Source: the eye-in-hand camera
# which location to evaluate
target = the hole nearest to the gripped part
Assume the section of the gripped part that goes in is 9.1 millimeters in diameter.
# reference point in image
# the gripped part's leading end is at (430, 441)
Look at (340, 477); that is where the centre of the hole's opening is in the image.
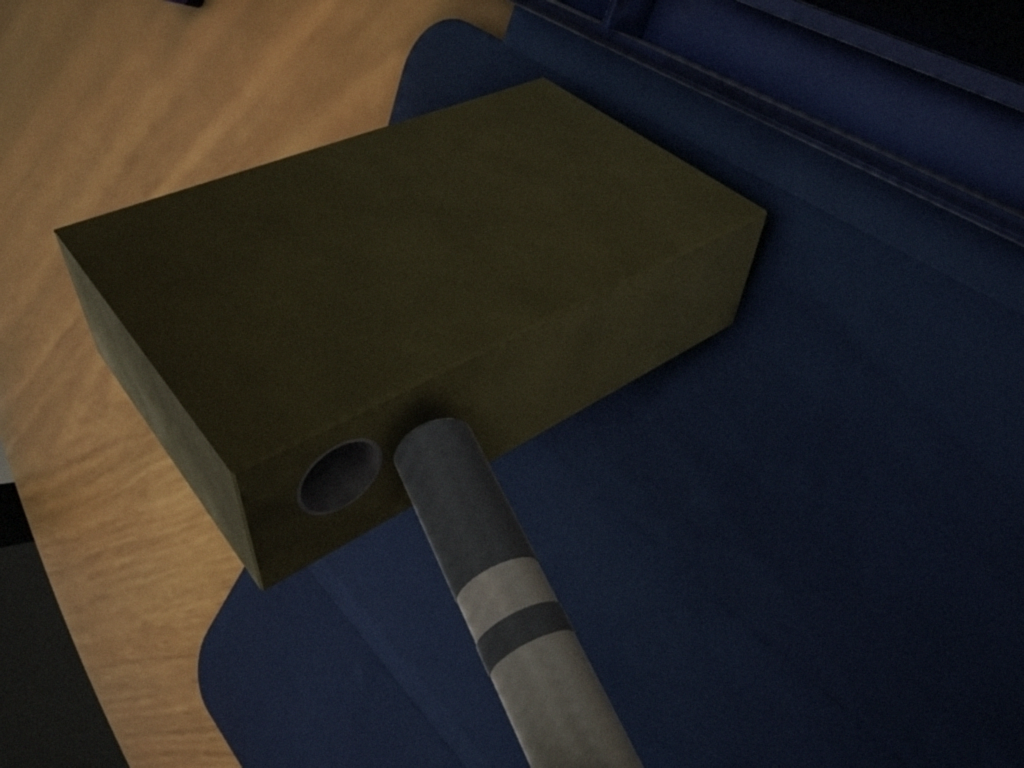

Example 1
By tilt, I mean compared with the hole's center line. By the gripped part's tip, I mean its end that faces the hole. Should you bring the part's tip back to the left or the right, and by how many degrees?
The left, 15.3°

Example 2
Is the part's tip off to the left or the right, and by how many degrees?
The right, 15.3°

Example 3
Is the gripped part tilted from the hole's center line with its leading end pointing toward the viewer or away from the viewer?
toward

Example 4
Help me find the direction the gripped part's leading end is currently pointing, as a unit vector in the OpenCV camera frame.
[-0.42, -0.74, 0.53]

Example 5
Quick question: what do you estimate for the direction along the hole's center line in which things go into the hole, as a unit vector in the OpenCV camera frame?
[-0.63, -0.57, 0.53]

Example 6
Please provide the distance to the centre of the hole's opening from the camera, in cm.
9.8 cm

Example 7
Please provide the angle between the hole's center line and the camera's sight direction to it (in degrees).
54.8°

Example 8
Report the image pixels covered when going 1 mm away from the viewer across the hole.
5.3

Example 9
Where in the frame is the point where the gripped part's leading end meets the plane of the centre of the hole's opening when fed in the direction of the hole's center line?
(412, 422)

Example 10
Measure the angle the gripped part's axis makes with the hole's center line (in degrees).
15.4°
